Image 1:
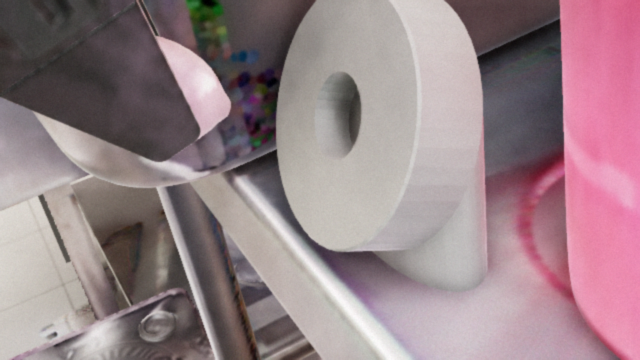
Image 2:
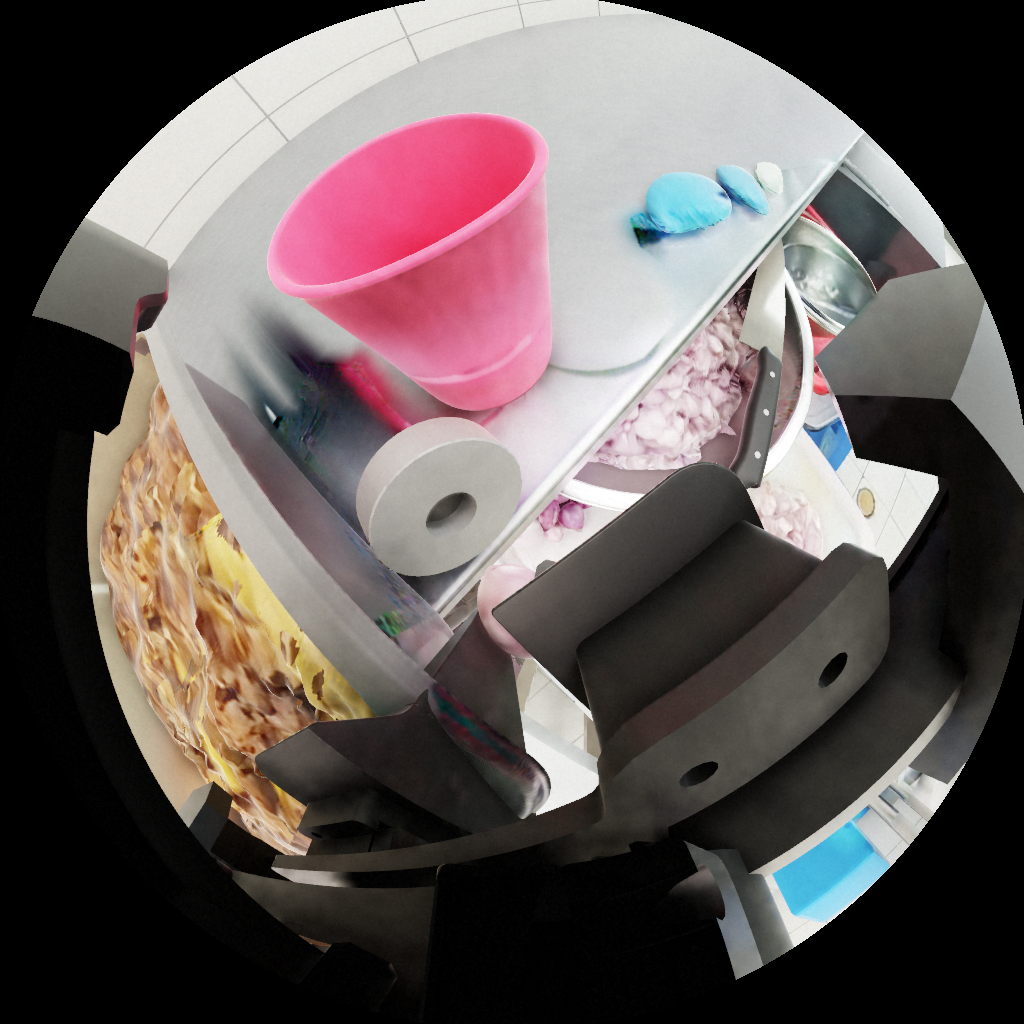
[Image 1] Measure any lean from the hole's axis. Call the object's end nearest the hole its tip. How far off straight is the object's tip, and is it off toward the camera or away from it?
3°, away from the camera
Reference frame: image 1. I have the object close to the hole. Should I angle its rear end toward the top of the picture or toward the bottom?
Bottom
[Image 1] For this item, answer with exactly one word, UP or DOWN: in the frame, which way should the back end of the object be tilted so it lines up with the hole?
DOWN
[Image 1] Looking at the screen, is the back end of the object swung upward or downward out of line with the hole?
upward
